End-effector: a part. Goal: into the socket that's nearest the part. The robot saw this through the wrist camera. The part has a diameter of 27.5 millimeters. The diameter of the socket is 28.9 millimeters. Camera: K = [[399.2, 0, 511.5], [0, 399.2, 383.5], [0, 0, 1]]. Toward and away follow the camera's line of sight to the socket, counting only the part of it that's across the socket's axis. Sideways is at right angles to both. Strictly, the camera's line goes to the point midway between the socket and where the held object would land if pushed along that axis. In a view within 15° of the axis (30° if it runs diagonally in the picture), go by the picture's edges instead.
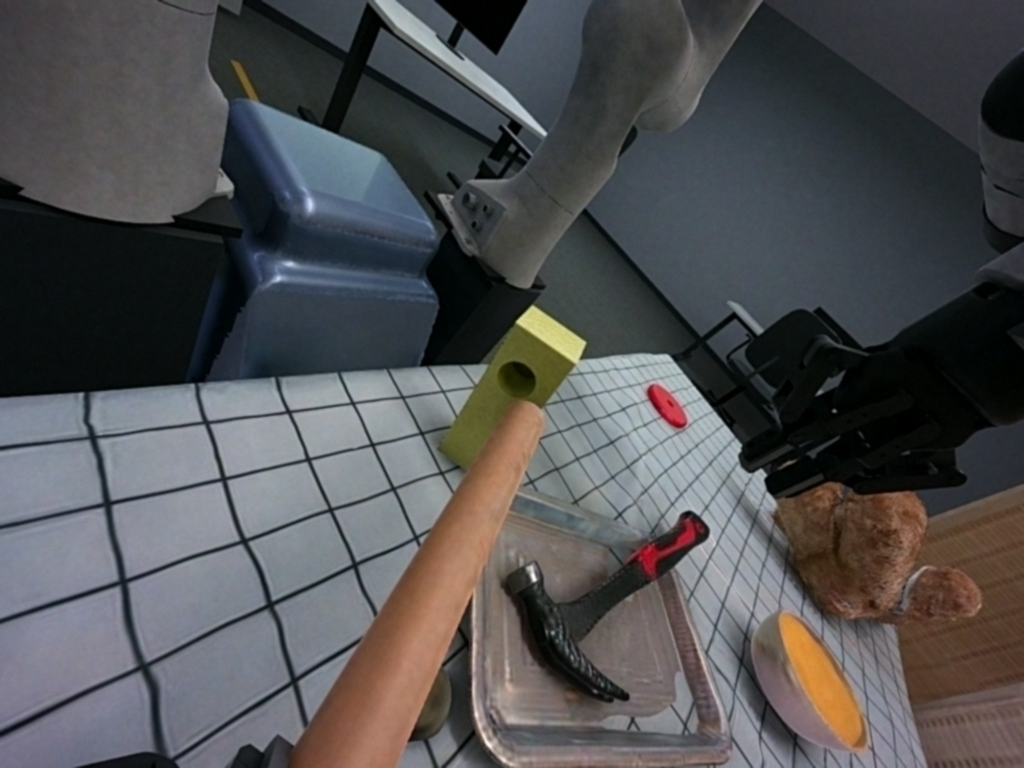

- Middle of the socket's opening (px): (516,380)
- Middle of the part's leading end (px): (525,418)
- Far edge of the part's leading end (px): (516,431)
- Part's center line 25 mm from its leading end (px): (514,439)
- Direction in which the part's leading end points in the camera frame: [0.30, -0.45, 0.84]
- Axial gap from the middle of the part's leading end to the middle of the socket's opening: 27 mm
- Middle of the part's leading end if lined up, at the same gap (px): (503,397)
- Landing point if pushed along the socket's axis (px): (536,398)
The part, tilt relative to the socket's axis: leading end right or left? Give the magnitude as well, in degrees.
0.8° left
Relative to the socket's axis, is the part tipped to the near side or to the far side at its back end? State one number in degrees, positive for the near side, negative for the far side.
-1.0
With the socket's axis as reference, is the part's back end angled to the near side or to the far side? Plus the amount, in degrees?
1.0° to the far side
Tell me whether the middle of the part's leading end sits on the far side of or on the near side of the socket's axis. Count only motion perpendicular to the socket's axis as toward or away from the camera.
Far side
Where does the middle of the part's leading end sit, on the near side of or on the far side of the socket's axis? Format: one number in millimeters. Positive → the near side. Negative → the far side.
-4
